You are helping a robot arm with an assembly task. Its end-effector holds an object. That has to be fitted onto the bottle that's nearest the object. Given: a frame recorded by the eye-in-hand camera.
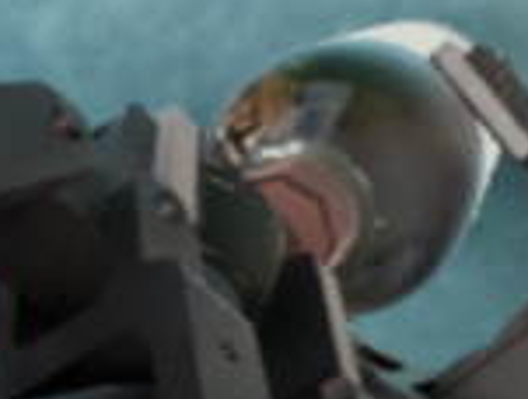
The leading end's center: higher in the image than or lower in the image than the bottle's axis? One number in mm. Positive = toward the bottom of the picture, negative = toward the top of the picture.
-5.1
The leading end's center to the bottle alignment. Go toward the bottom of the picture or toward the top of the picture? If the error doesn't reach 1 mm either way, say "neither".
down
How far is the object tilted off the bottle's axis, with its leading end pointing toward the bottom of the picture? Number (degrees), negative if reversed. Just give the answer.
-27
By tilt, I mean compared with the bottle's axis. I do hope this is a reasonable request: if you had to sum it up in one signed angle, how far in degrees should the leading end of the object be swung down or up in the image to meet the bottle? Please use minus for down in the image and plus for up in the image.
-27°
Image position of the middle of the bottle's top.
(272, 235)
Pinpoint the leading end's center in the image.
(201, 226)
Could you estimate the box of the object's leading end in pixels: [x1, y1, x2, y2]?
[120, 158, 285, 287]
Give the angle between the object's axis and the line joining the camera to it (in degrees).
45
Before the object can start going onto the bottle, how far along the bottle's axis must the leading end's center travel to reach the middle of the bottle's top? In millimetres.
16.8 mm
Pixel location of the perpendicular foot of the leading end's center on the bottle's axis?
(244, 257)
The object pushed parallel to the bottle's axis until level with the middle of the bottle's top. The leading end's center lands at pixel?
(232, 206)
